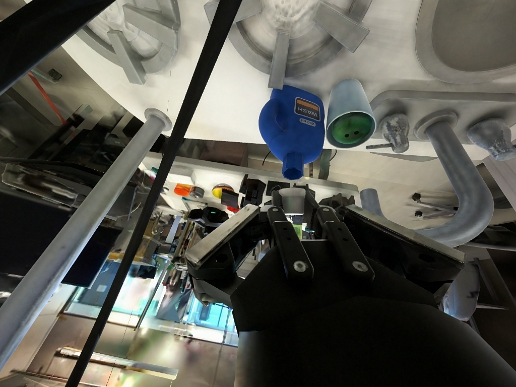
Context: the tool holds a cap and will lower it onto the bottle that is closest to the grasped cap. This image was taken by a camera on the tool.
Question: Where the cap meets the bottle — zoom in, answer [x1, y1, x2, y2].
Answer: [260, 120, 360, 220]
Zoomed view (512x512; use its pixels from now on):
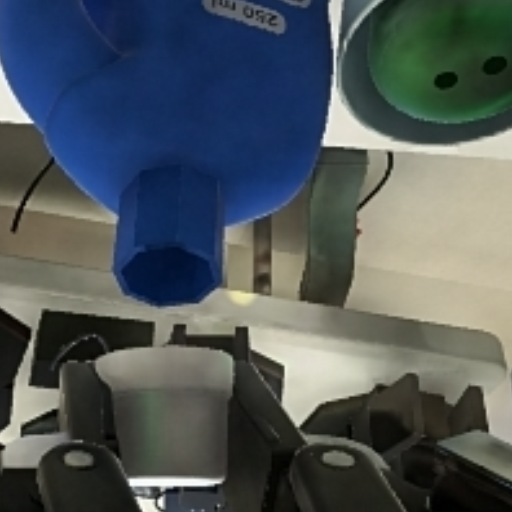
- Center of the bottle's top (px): (167, 276)
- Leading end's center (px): (162, 360)
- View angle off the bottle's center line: 52 deg
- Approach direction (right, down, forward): [0.15, -0.85, 0.50]
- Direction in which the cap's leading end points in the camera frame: [0.02, -0.98, 0.19]
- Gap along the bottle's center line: 12.1 mm
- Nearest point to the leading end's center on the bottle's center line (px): (163, 329)
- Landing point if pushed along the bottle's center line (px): (166, 308)
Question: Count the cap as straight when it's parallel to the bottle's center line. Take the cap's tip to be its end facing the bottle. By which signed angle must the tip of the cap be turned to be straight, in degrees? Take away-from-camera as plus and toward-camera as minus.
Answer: +20°
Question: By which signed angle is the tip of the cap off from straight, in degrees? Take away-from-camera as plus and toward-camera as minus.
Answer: -20°
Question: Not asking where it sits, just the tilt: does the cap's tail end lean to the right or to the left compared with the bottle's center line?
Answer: Right
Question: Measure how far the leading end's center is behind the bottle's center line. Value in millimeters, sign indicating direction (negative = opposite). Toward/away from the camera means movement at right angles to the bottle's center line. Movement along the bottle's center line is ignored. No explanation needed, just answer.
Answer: 10.2
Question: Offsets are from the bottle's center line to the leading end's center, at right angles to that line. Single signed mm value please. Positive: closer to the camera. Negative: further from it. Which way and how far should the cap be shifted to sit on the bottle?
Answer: 10.2
